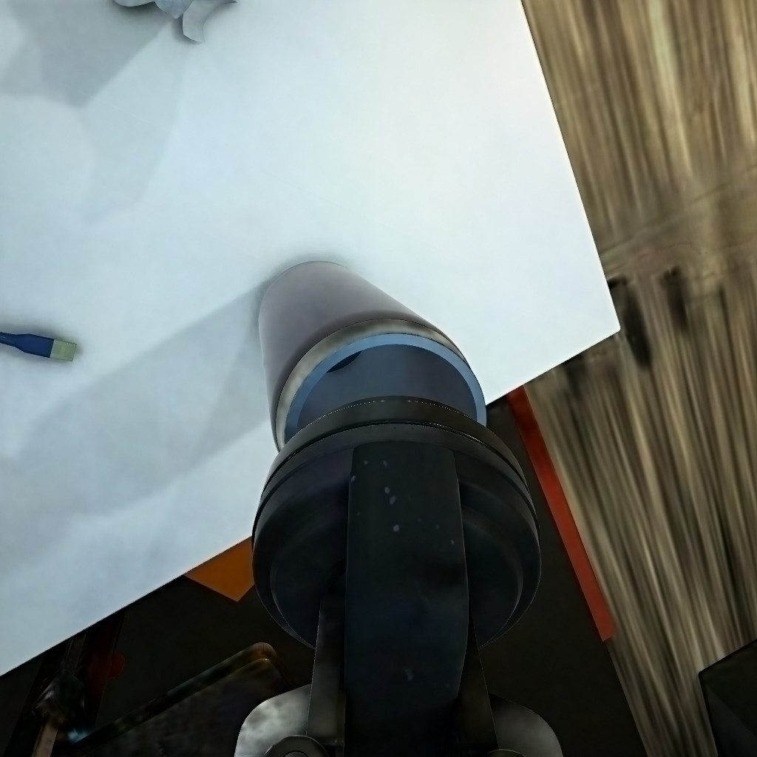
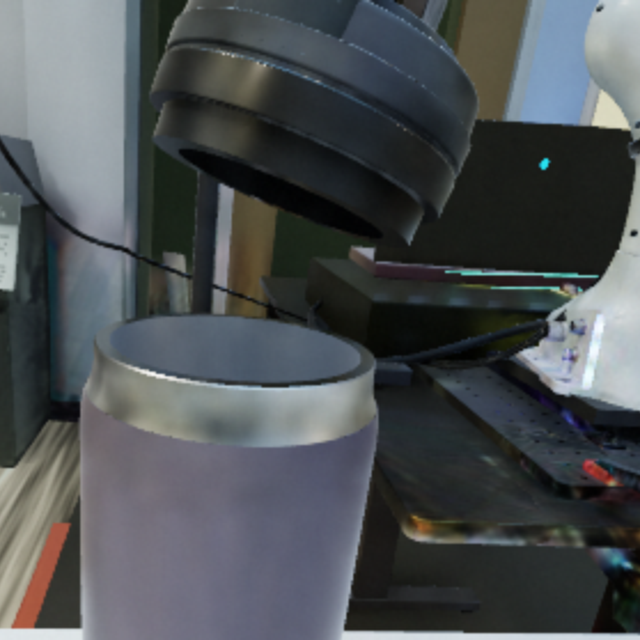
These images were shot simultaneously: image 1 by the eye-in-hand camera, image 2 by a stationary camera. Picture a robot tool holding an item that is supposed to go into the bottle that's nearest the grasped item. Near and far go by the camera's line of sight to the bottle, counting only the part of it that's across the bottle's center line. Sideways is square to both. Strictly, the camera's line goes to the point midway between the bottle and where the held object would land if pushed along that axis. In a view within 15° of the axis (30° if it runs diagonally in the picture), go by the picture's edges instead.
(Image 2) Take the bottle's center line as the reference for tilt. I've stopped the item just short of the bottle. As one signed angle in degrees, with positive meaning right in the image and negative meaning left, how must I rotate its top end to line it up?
-17°
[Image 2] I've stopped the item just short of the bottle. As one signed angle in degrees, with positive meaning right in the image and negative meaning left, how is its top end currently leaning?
17°
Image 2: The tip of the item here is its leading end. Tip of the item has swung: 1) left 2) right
1
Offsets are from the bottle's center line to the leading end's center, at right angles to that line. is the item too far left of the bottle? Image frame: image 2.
no
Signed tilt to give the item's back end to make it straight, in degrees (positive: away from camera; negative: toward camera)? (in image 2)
-7°
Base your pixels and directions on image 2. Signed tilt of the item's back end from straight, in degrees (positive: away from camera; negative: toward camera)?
+7°
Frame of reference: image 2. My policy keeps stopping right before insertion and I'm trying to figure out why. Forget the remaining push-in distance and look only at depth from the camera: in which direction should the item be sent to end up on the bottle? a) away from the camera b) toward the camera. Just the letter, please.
a
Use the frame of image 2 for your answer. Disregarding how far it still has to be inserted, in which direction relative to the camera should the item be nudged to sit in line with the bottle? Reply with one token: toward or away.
away
